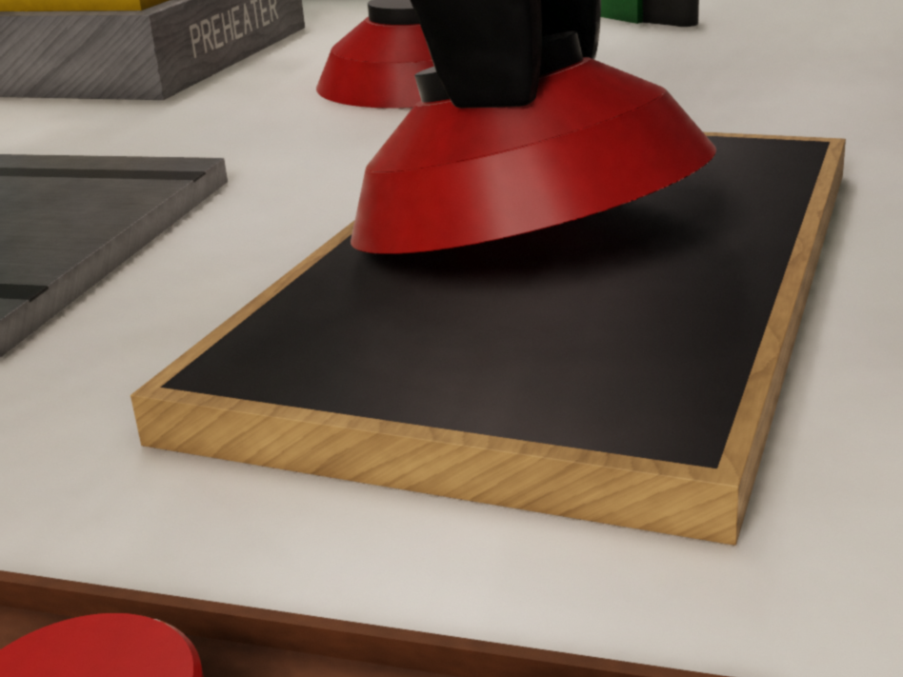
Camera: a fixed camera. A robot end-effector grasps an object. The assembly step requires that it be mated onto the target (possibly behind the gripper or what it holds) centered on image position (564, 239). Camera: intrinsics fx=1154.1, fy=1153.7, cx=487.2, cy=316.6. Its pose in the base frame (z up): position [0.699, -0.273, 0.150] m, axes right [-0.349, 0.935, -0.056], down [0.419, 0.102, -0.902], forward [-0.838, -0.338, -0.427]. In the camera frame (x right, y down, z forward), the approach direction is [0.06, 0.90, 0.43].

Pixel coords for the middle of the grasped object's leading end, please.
(530, 192)

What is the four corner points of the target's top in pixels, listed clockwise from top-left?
(126, 395), (480, 120), (847, 138), (740, 488)

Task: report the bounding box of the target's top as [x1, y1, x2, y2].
[126, 120, 847, 488]

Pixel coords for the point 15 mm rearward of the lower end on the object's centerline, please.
(517, 141)

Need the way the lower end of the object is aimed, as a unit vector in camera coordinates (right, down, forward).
[0.25, 0.93, 0.27]

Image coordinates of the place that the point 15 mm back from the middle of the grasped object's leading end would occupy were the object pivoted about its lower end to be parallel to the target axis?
(528, 141)

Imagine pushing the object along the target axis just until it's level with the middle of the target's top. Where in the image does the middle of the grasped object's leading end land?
(532, 248)

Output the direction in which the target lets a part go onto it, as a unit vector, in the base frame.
[0.00, 0.00, -1.00]

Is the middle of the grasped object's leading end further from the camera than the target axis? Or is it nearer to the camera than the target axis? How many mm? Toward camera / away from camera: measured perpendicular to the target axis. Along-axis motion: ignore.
Nearer, 6 mm

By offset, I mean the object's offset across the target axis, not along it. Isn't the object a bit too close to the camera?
Yes

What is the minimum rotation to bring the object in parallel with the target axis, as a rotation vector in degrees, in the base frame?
[-14, 4, 0]

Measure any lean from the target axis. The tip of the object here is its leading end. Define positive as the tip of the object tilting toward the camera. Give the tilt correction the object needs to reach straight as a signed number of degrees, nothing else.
-8.8

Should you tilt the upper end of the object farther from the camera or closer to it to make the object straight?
closer

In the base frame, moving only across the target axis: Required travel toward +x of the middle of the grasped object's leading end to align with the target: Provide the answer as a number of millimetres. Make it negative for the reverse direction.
-9

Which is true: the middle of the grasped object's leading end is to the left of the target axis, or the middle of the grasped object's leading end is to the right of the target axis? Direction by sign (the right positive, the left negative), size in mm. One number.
-9

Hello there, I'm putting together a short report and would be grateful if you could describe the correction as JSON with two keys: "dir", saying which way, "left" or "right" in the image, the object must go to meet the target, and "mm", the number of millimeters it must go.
{"dir": "right", "mm": 9}

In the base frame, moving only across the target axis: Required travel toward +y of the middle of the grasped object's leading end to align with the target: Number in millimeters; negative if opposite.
+7
